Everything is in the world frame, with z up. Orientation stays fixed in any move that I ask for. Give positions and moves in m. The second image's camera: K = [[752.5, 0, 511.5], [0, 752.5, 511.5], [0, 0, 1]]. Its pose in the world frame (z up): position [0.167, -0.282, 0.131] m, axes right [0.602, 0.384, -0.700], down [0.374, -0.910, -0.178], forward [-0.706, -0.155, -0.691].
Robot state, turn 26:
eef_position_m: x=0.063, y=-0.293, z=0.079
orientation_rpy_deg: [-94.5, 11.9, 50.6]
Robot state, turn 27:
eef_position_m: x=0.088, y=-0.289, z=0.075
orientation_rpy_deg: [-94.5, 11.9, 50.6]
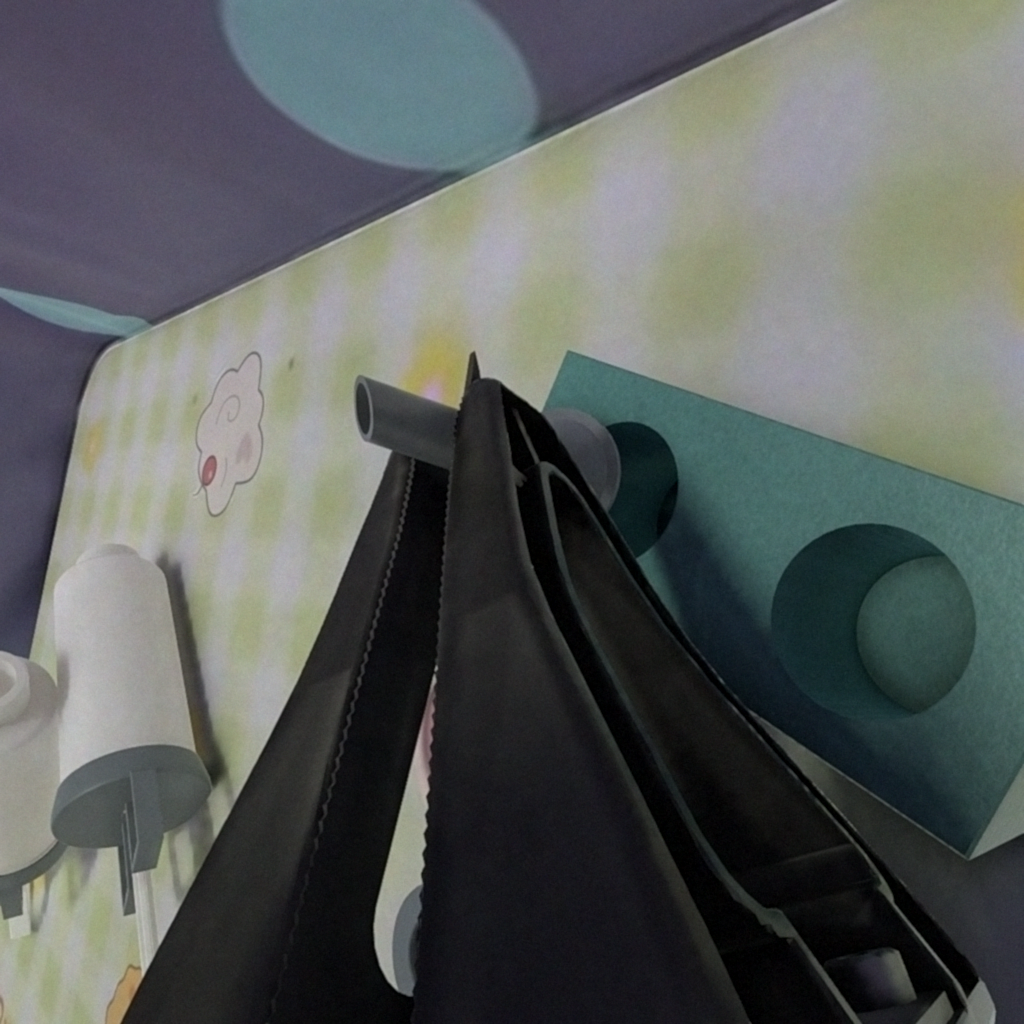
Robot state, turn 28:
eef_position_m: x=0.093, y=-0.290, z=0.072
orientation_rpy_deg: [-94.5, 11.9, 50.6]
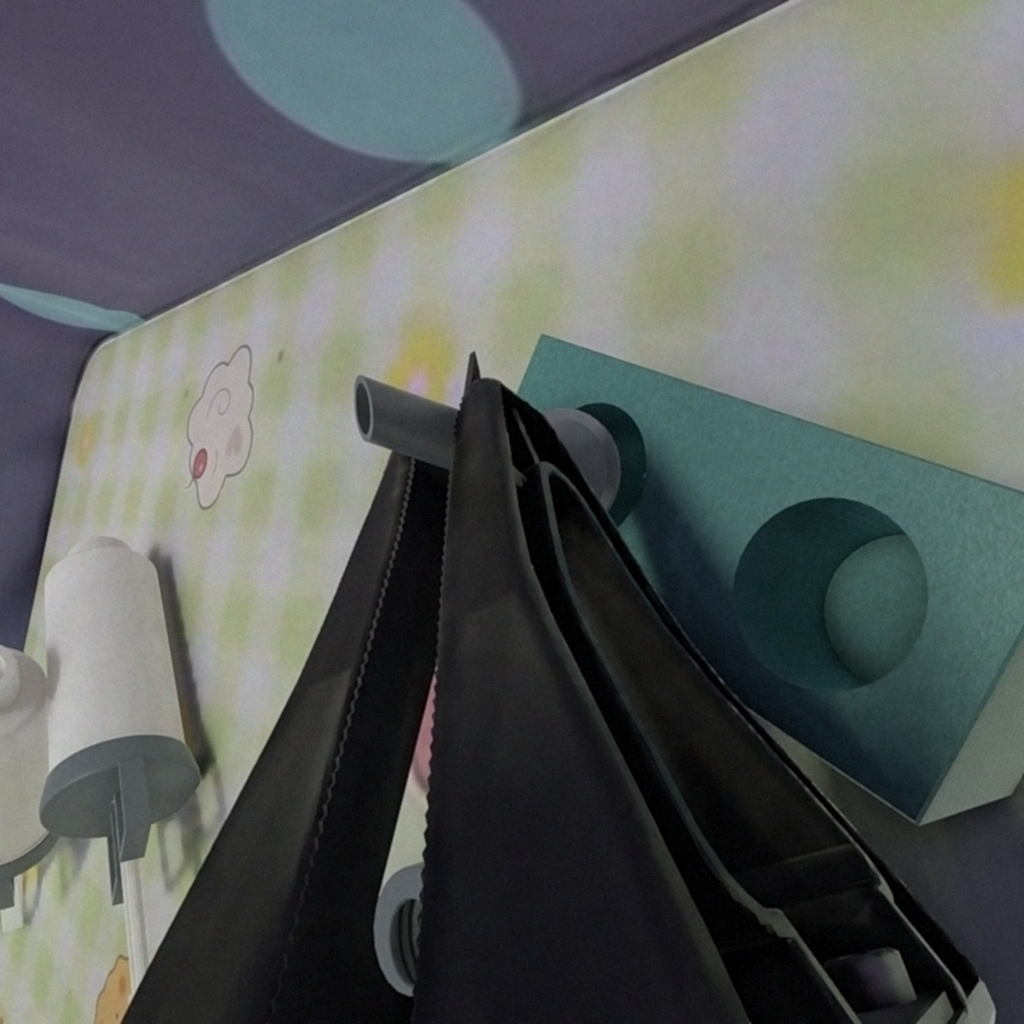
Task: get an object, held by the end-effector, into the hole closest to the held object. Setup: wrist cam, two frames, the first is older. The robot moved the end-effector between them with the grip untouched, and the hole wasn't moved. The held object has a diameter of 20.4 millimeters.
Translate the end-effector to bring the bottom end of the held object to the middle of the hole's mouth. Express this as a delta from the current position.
x=-0.001, y=0.002, z=-0.006
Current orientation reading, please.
[-94.5, 11.9, 50.6]
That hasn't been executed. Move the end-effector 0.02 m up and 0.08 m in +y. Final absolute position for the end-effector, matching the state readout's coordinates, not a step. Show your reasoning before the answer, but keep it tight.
Now at x=0.093, y=-0.290, z=0.072
Move by x=0.000, y=0.080, z=0.020
x: 0.093 + 0.000 = 0.093
y: -0.290 + 0.080 = -0.210
z: 0.072 + 0.020 = 0.092
Final answer: x=0.093, y=-0.210, z=0.092
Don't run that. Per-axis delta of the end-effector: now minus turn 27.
x=0.005, y=-0.001, z=-0.003
